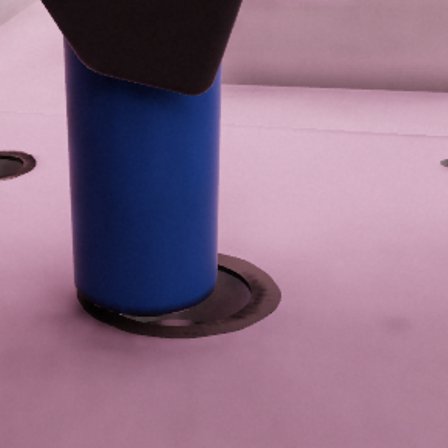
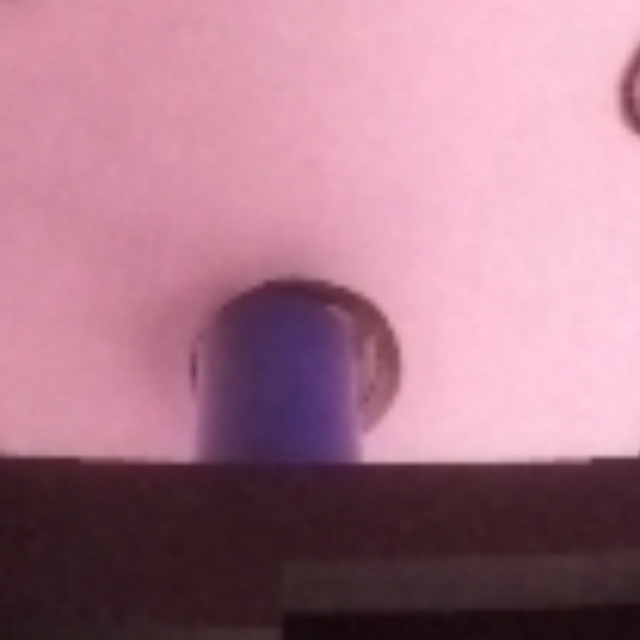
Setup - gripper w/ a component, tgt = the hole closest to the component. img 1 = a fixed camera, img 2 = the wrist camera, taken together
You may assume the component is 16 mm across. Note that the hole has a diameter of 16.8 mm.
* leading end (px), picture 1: [144, 281]
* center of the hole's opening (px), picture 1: [174, 290]
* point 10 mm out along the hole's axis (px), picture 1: [172, 214]
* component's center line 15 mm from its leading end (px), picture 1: [142, 168]
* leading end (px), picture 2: [275, 355]
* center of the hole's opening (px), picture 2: [297, 370]
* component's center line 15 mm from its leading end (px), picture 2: [276, 427]
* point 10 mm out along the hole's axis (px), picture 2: [305, 414]
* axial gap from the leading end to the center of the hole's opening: 2 mm
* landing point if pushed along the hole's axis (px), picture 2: [274, 345]
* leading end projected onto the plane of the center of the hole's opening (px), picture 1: [144, 298]
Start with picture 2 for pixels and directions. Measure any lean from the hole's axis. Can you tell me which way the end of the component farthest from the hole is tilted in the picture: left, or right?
Left
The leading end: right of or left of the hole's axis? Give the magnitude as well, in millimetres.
2 mm left
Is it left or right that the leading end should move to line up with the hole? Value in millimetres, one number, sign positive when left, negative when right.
-2
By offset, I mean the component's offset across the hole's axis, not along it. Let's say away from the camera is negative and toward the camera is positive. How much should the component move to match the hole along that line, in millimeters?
-3 mm
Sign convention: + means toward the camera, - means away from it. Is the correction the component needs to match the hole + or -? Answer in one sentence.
The correction is -.
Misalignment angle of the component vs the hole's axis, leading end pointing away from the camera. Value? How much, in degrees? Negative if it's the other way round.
-1
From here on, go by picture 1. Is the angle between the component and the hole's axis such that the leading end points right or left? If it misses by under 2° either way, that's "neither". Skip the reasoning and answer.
neither
